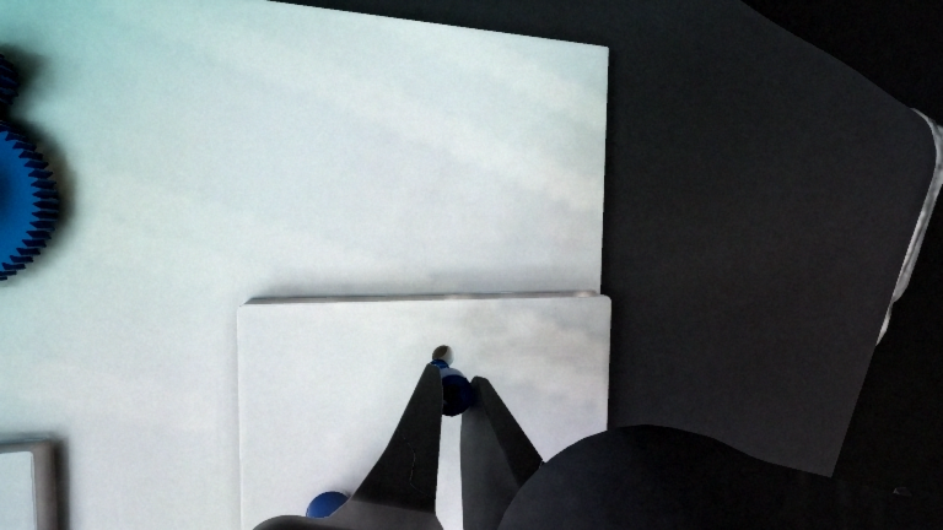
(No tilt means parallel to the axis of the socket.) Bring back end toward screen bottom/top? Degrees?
Toward screen bottom, 2°
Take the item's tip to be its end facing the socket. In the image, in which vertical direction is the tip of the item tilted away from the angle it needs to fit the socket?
Down
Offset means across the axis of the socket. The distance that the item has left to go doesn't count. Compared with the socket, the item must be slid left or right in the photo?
Right
